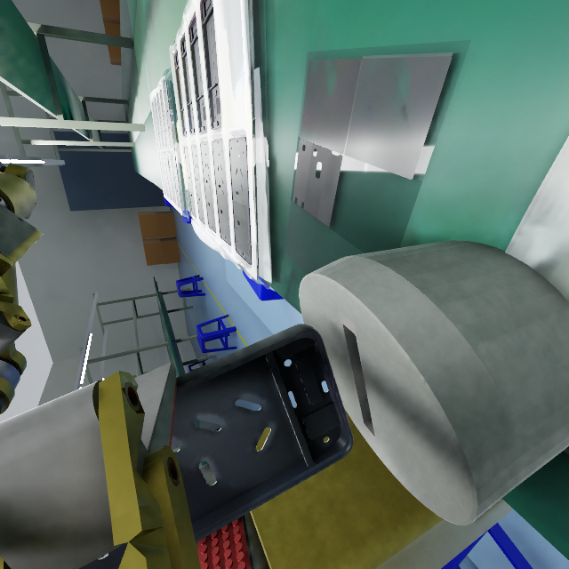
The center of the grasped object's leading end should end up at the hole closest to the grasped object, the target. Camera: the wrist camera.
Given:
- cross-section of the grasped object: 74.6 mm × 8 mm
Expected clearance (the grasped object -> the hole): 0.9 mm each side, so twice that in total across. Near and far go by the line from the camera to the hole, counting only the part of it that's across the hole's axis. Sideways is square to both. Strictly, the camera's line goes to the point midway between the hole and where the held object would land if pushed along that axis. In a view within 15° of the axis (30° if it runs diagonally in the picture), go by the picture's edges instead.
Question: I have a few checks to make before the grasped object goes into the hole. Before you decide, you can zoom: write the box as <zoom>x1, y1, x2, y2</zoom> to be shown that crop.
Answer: <zoom>150, 230, 480, 560</zoom>
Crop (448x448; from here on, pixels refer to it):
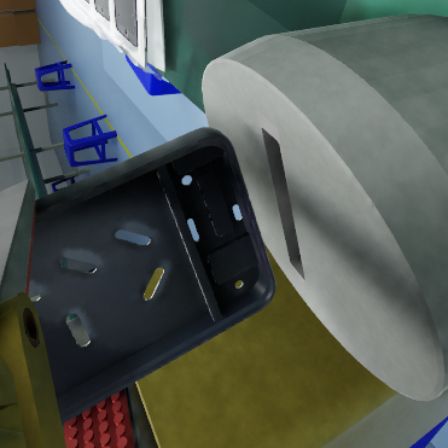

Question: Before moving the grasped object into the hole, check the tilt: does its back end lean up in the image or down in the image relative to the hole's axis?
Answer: Up

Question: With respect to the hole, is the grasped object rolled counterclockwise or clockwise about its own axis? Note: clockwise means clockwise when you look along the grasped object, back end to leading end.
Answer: Counterclockwise
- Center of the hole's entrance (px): (285, 212)
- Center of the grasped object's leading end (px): (252, 212)
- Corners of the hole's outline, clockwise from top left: (260, 126), (278, 142), (305, 281), (290, 262)
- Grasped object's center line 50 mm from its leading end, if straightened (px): (126, 288)
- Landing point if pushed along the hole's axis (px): (276, 197)
